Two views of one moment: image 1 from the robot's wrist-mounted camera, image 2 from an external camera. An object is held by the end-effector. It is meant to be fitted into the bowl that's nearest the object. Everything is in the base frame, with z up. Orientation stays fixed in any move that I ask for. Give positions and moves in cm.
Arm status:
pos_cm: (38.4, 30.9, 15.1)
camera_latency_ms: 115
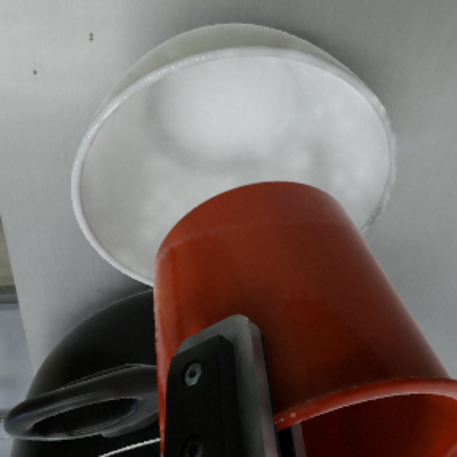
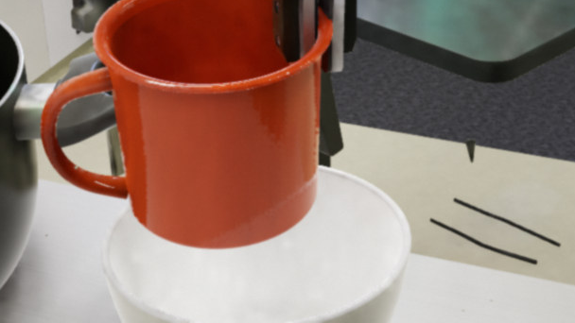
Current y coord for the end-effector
30.9

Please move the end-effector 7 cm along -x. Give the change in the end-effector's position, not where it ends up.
(-7.0, 0.0, 0.0)

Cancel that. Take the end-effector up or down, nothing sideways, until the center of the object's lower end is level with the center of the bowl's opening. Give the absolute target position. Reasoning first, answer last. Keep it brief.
Now at (38.4, 30.9, 15.1)
Move by (0.0, 0.0, -2.0)
x: 38.4 + 0.0 = 38.4
y: 30.9 + 0.0 = 30.9
z: 15.1 - 2.0 = 13.1
Answer: (38.4, 30.9, 13.1)
